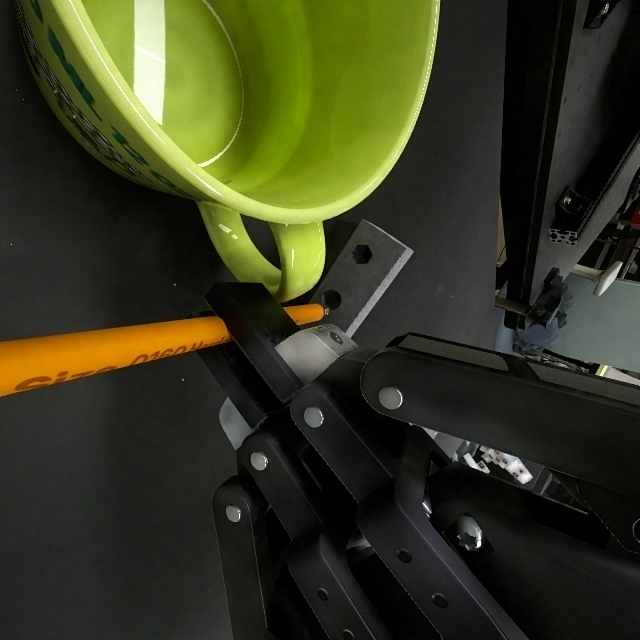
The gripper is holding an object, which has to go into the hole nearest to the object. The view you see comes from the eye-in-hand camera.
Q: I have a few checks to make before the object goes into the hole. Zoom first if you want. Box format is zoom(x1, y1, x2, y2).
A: zoom(290, 270, 390, 370)
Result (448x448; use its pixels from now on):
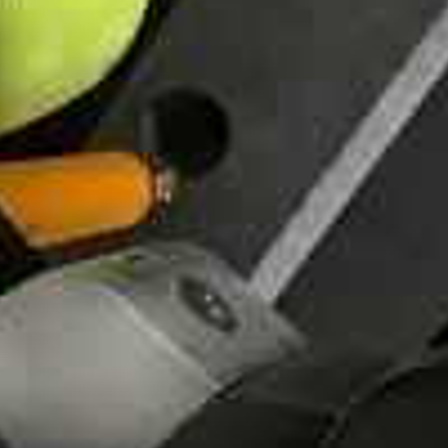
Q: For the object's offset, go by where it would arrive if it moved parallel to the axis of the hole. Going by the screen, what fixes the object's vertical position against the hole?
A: Bring it higher
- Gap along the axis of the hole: 2.5 mm
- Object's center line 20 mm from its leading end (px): (75, 196)
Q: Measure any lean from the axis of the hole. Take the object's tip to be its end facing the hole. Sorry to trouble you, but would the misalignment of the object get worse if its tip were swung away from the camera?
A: No
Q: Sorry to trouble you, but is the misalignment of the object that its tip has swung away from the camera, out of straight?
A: No
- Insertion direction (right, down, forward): [0.36, -0.18, 0.92]
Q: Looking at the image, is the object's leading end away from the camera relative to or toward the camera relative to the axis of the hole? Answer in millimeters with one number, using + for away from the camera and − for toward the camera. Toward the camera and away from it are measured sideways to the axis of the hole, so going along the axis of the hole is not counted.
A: 3.7
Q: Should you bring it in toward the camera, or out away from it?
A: In toward the camera
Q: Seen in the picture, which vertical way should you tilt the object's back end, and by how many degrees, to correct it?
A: Down, 5°
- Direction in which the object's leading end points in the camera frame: [0.43, -0.11, 0.90]
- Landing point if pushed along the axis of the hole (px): (168, 176)
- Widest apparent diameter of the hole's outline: 92 px
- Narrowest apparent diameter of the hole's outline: 86 px
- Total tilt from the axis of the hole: 6 degrees
